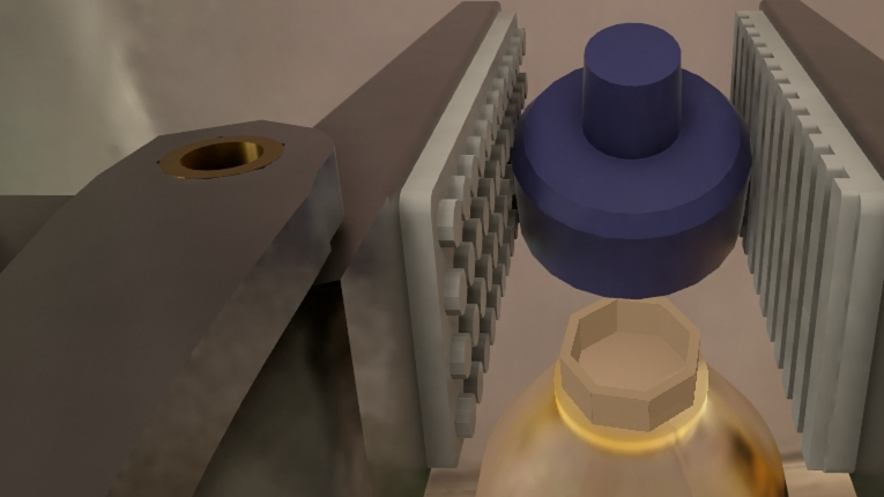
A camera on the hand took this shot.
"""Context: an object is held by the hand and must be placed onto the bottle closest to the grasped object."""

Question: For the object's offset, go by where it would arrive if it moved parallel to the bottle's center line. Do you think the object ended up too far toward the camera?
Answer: Yes
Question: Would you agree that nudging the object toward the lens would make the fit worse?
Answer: Yes
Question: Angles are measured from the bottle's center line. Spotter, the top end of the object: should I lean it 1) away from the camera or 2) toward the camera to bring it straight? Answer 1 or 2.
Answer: 1
